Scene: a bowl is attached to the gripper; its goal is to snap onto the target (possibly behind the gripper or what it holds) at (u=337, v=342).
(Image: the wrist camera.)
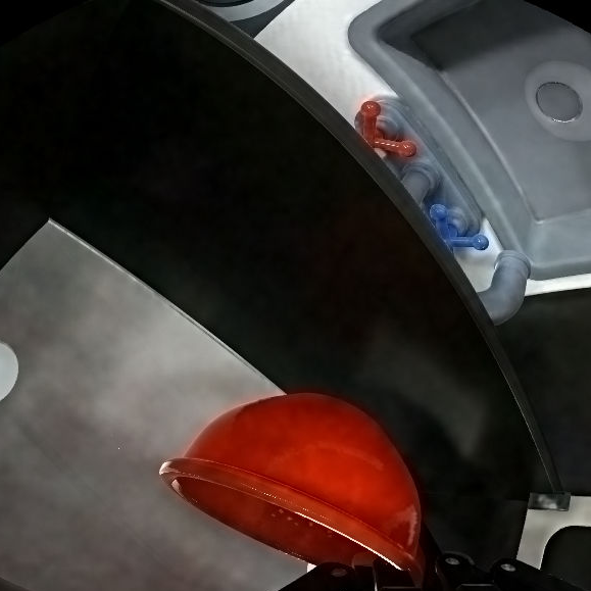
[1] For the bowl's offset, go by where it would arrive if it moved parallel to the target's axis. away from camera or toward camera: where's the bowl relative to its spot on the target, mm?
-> away from camera, 13.7 mm

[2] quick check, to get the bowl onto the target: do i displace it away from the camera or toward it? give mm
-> toward the camera, 13.7 mm

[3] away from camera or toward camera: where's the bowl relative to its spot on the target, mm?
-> away from camera, 13.7 mm

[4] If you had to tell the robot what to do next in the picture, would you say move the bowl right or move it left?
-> I'd say move it left.

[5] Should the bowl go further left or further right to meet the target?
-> left

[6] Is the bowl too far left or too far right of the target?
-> right
